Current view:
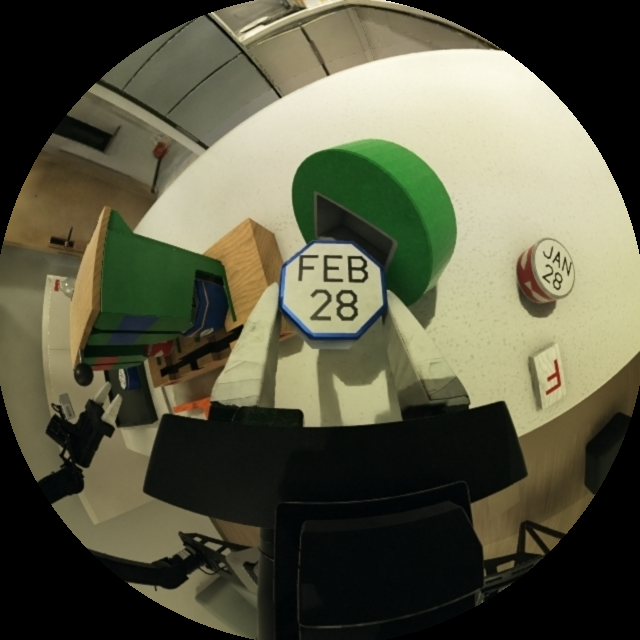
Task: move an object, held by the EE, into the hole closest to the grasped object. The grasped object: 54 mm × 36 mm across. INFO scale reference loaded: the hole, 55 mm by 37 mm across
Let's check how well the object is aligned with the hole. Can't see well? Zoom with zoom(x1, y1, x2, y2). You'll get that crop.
zoom(260, 150, 470, 360)
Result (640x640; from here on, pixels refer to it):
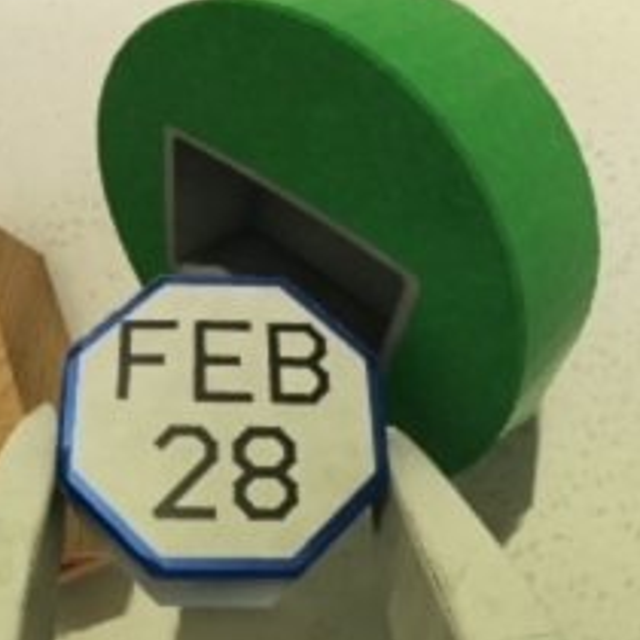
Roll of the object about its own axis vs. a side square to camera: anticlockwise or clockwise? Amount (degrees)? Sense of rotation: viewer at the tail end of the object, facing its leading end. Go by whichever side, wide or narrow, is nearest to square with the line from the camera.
Anticlockwise, 13°
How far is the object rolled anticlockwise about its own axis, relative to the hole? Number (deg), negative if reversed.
-7
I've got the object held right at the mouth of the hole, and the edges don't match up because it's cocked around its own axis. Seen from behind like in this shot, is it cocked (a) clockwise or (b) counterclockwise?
a
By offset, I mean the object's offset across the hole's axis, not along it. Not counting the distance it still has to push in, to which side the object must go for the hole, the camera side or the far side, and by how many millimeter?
To the camera side, 2.4 mm.
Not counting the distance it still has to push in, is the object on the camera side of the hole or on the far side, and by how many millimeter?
On the far side, 2.4 mm.
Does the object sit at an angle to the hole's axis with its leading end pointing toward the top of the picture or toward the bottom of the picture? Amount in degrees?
Up, 3°
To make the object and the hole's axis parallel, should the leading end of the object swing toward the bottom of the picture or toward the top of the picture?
Down
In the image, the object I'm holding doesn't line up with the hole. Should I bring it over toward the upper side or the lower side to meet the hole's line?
upper
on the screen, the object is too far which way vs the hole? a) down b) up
a
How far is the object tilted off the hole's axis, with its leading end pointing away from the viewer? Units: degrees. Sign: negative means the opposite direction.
-6
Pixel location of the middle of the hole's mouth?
(270, 268)
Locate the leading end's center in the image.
(314, 360)
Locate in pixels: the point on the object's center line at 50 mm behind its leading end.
(128, 533)
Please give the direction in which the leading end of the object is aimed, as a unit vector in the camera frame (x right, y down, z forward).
[0.71, -0.68, 0.18]
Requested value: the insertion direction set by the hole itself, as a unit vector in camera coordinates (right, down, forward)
[0.72, -0.63, 0.30]
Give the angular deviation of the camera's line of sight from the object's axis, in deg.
63°
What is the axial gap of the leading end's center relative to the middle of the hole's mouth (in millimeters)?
3.6 mm
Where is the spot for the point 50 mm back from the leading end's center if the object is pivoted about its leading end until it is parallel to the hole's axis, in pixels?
(123, 520)
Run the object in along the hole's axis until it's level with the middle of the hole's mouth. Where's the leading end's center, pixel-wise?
(325, 351)
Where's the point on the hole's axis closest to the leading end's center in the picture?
(258, 277)
